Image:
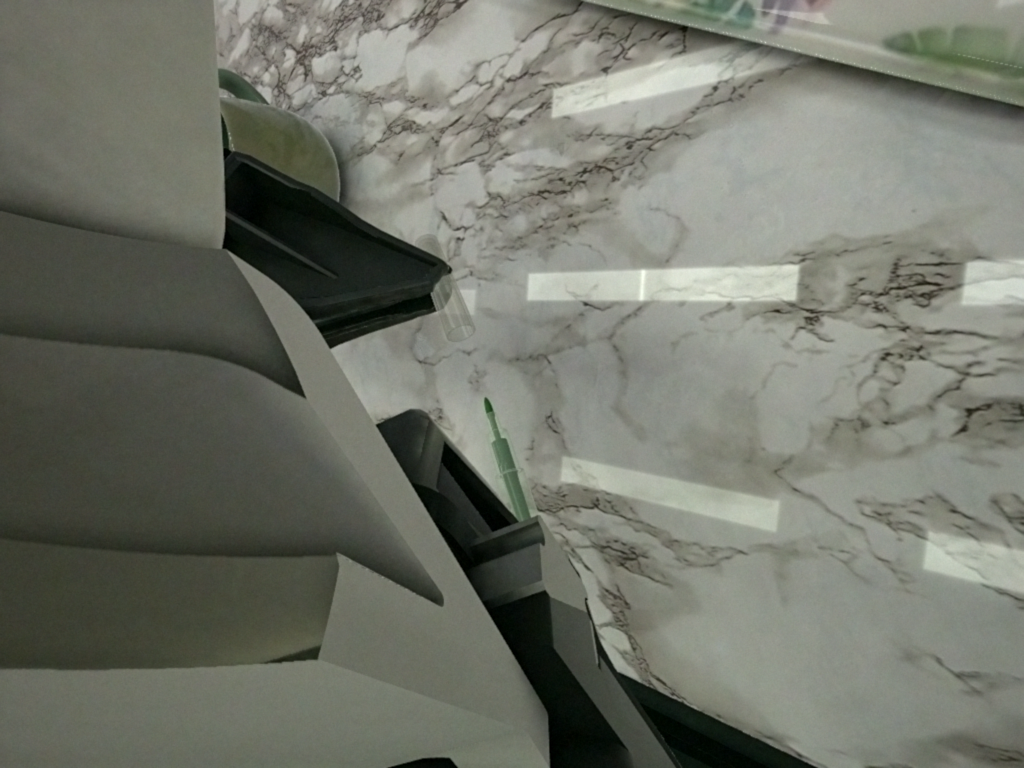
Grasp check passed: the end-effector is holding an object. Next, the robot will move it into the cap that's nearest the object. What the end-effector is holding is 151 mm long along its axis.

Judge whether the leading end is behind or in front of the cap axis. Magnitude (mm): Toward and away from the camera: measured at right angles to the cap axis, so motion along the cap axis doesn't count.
Behind, 6.5 mm
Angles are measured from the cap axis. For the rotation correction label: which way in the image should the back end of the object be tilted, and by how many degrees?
Right, 3.9°
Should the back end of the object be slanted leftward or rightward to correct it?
It should be slanted rightward.
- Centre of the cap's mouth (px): [461, 333]
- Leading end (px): [485, 397]
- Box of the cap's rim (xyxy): [449, 325, 473, 340]
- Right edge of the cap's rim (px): [473, 328]
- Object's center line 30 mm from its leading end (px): [511, 482]
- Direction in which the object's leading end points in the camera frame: [-0.29, -0.87, 0.39]
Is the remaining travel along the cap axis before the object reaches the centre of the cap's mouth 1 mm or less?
No
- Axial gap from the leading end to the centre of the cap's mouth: 22.1 mm
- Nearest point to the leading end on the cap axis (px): [483, 389]
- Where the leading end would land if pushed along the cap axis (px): [463, 342]
